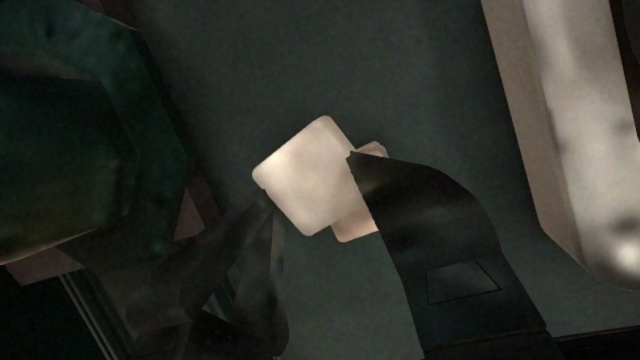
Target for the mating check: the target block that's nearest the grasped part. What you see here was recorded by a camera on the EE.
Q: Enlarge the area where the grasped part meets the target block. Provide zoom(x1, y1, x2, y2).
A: zoom(220, 0, 490, 270)
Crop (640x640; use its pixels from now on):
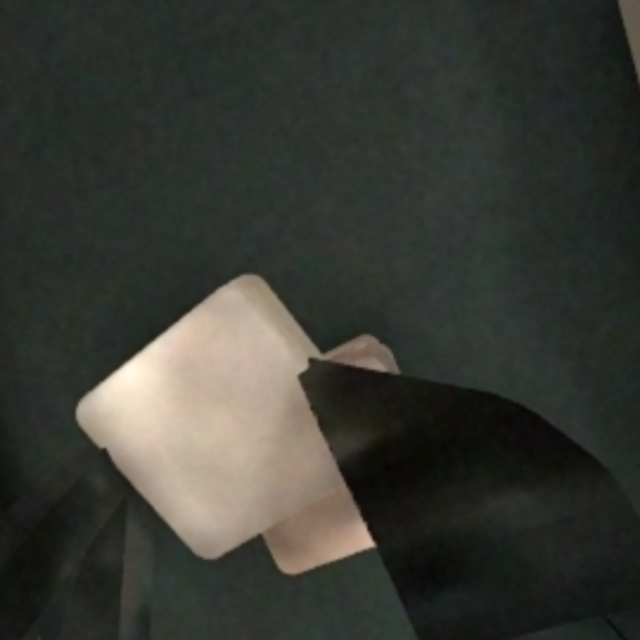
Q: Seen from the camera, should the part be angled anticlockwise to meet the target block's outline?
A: No
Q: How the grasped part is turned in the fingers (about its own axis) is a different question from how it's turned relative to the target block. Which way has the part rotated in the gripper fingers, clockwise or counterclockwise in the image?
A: Counterclockwise
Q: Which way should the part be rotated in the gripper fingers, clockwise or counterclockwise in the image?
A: Clockwise
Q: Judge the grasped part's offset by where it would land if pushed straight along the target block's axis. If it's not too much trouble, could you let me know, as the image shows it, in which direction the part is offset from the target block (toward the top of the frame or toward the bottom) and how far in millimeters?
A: Toward the top of the frame, 16.2 mm
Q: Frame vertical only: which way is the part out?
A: Toward the top
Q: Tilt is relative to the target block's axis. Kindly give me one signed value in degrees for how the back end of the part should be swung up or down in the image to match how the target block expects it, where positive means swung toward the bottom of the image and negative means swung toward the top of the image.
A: -3°
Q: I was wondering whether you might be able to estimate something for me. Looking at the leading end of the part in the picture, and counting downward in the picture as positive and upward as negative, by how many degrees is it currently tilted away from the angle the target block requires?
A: -3°
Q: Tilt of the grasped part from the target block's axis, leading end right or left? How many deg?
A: left, 7°
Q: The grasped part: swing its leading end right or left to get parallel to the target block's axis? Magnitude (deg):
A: right, 7°
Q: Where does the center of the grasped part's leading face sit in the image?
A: [238, 404]
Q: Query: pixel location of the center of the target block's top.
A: [326, 474]
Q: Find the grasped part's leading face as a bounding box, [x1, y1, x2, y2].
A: [107, 263, 377, 526]
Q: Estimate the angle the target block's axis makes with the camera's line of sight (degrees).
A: 21°
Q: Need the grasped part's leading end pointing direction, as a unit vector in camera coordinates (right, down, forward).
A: [0.16, -0.31, 0.94]
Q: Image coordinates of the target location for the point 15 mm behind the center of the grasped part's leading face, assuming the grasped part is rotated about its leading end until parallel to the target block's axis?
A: [215, 422]
